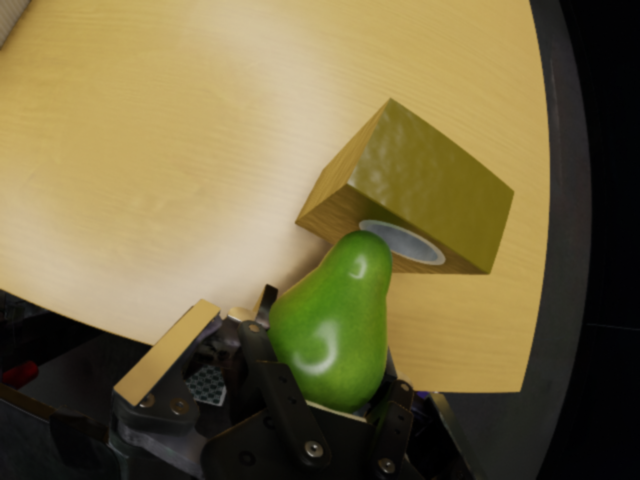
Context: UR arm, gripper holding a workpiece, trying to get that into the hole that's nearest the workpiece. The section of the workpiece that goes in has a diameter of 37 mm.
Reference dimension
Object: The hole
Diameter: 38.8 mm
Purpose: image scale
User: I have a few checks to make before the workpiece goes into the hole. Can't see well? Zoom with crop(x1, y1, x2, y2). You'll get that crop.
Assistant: crop(290, 150, 550, 410)
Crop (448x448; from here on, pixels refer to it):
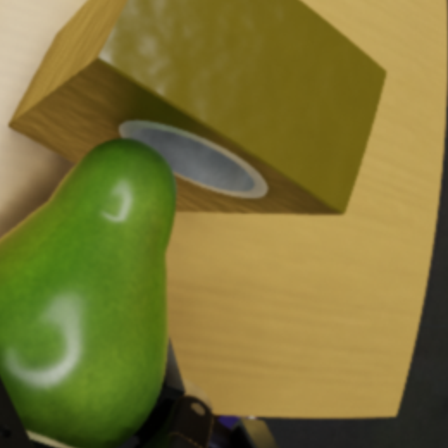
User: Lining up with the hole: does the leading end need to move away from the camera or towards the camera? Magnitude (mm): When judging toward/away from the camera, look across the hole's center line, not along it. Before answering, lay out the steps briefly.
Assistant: Leading end at (143, 146), hole at (192, 161)
Gap along the axis ≈ 0.4 mm
Pushed straight in, it lands at (144, 145)
Its miss has a component of 4.8 px away from the camera
Scale that way ≈ 0.92 px/mm
Offset = 4.8 / 0.92 = 5.2 mm
Answer: towards, 5.2 mm
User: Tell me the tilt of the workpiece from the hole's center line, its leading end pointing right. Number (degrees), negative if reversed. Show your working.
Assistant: Leading end at (143, 146)
50 mm back along its center line: (73, 300)
If it were straight, that would be at (70, 298)
The difference has a component of 3.1 px right
At about 3.47 px/mm, that's 3.1 / 3.47 = 0.9 mm
Its rear end leans asin(0.9 / 50) = 1° that way, so its leading end points left
Answer: -1
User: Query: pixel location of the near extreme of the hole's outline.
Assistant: (203, 144)
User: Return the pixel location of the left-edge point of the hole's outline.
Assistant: (131, 134)
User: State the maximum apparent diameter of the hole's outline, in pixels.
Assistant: 132 px
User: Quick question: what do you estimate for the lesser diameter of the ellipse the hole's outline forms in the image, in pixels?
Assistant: 37 px
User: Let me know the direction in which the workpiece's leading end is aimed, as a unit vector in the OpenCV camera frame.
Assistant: [0.43, -0.88, 0.20]
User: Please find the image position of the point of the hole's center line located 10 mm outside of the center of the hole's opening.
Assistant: (178, 192)
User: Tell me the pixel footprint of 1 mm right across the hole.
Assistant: 3.4
